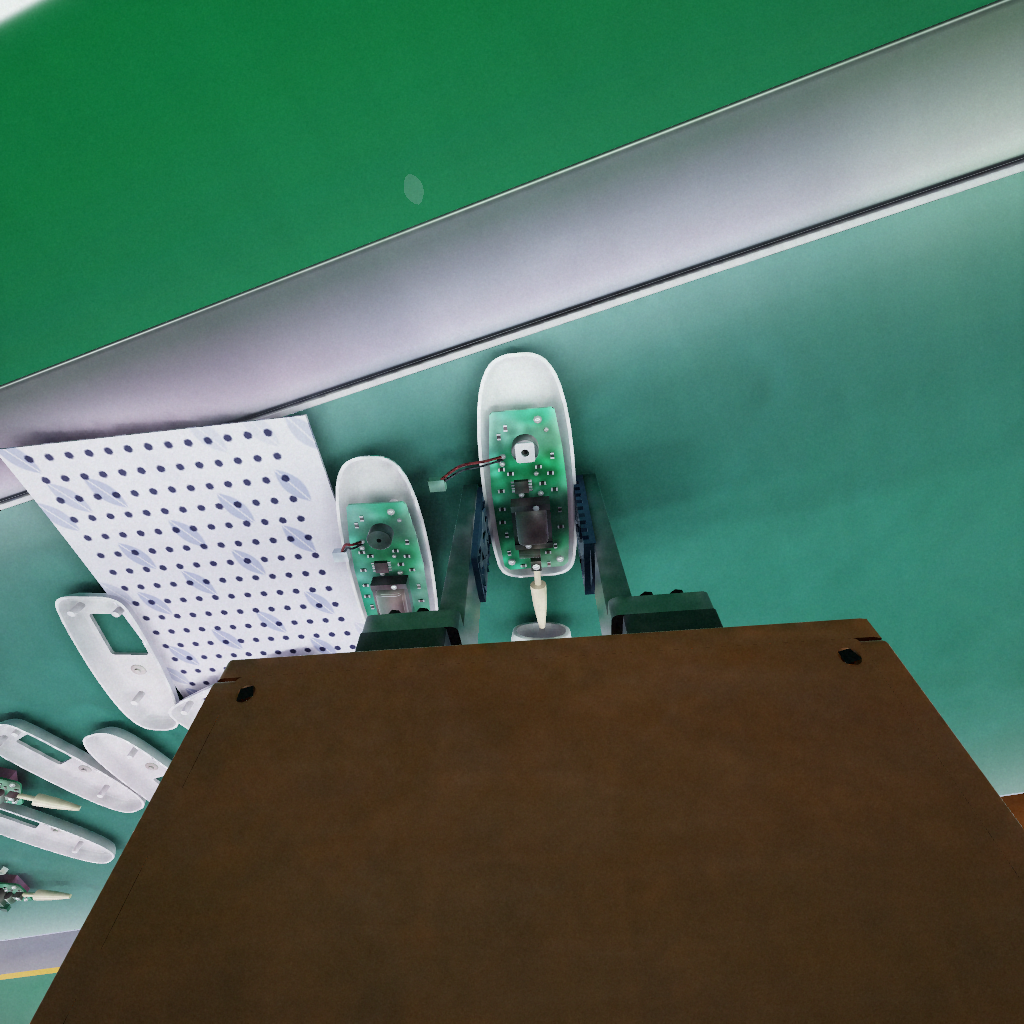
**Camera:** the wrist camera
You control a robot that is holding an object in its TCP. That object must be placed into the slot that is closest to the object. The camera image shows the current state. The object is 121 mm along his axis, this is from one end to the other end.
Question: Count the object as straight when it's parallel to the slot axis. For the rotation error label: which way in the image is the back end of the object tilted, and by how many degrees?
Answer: Left, 4.5°
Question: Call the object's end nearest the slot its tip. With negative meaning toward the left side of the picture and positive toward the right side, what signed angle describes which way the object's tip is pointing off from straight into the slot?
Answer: +4.5°
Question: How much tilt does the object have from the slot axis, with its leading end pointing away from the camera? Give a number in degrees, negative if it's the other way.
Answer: 0.6
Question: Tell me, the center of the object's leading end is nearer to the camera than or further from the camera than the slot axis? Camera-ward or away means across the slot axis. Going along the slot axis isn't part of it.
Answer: Further
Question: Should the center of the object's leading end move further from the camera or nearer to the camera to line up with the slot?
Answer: Nearer
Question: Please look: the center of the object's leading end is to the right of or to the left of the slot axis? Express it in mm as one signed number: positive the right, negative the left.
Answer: 0.3
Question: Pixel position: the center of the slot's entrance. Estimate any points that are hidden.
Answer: (541, 630)
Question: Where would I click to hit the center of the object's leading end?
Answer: (542, 626)
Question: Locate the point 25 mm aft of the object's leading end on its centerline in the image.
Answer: (538, 583)
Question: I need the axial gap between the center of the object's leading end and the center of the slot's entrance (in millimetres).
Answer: 0.7
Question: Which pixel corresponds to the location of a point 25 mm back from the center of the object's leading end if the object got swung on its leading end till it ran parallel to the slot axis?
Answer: (542, 583)
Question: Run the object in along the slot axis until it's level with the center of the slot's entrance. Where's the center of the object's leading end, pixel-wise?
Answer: (542, 627)
